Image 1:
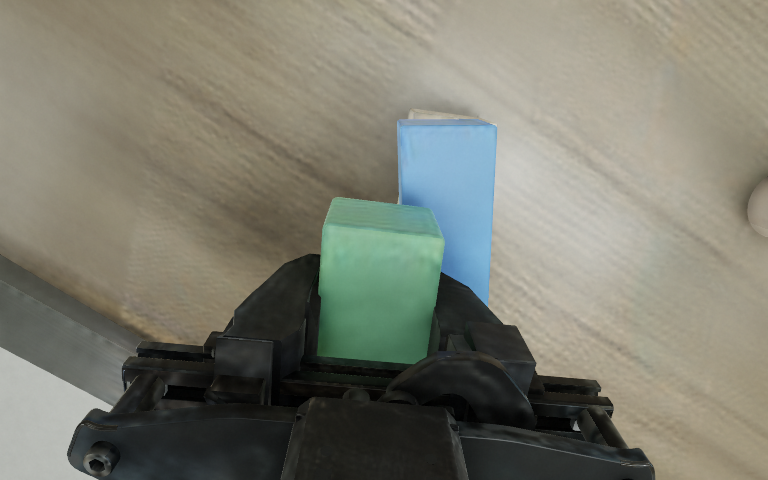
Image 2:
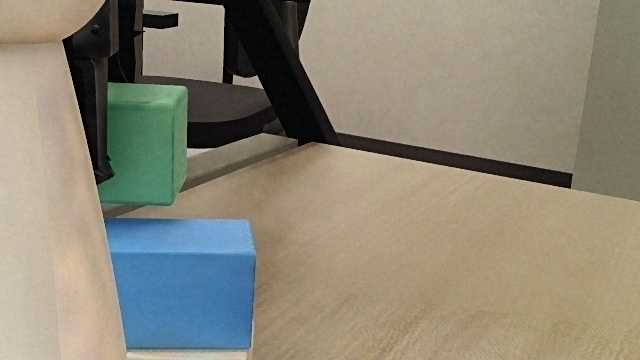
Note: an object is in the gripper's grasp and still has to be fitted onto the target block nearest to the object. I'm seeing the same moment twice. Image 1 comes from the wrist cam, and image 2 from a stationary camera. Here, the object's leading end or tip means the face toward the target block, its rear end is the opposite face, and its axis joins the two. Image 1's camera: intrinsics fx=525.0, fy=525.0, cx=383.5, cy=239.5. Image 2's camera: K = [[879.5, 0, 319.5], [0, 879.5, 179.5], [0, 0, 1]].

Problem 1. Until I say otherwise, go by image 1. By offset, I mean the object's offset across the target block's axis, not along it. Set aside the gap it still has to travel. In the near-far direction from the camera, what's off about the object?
It's too far from the camera.
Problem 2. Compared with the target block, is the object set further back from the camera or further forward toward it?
Further back
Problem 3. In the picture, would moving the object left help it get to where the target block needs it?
No
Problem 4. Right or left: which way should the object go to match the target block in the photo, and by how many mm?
Right, 26 mm
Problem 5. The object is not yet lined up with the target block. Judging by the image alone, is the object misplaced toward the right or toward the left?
Toward the left
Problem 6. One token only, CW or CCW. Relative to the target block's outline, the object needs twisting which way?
CCW
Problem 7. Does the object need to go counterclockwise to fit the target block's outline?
Yes
